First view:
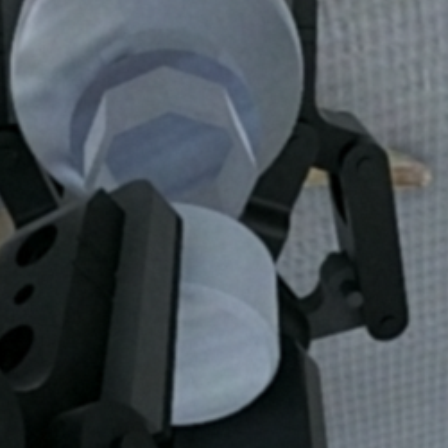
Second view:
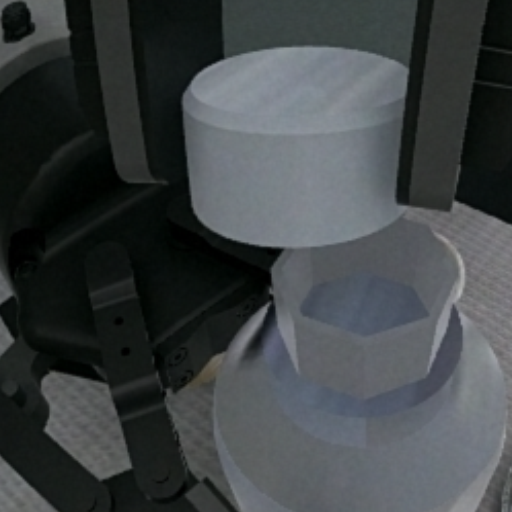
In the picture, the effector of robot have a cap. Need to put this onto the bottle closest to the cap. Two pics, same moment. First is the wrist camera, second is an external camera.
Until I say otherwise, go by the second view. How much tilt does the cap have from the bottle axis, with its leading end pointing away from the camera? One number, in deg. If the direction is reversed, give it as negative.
-10.7

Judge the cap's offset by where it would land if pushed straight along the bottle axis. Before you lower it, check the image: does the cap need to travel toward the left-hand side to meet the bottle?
No

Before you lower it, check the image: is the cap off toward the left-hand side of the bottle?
Yes

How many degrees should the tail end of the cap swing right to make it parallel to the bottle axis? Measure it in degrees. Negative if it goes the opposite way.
-0.8

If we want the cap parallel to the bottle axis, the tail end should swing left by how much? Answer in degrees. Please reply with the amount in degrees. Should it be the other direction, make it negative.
0.8

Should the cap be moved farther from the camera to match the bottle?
No

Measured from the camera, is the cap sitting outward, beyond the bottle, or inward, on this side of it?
Outward
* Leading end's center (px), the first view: [171, 280]
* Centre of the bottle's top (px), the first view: [171, 182]
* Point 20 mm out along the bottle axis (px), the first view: [183, 263]
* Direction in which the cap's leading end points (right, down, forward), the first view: [0.03, -0.52, 0.86]
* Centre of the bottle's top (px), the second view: [365, 268]
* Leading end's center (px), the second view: [302, 186]
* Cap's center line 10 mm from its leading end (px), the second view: [302, 122]
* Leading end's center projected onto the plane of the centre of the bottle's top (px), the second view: [303, 216]
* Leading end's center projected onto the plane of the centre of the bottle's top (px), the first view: [168, 257]
